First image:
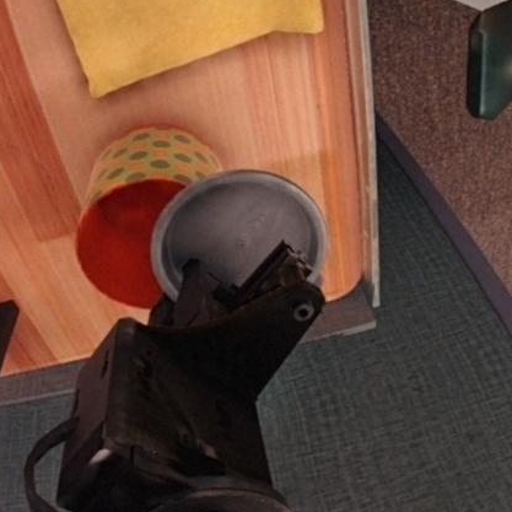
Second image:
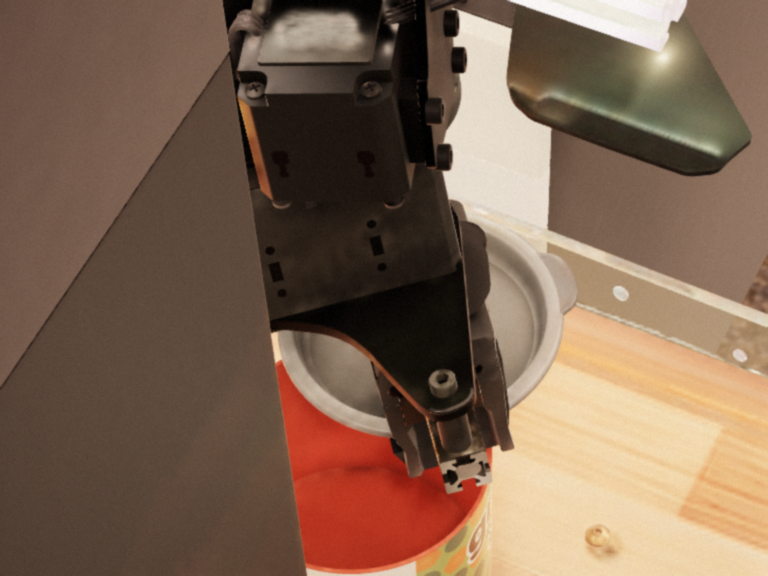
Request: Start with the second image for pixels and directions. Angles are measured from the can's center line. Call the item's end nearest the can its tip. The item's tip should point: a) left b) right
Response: a
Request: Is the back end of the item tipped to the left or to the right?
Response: left
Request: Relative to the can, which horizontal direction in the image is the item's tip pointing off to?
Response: Right
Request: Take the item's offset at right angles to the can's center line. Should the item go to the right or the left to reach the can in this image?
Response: The left
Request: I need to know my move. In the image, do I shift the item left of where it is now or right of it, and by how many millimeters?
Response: Left of it, 17 mm
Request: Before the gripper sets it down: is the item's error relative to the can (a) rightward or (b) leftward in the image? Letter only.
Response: a
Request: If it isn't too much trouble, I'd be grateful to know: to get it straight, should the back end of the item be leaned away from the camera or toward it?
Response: Toward
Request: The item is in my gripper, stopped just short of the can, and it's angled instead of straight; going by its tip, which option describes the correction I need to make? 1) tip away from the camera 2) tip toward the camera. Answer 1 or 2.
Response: 1
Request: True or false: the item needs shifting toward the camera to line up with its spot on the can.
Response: True
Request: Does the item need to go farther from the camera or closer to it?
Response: Closer to the camera, by 28 mm.
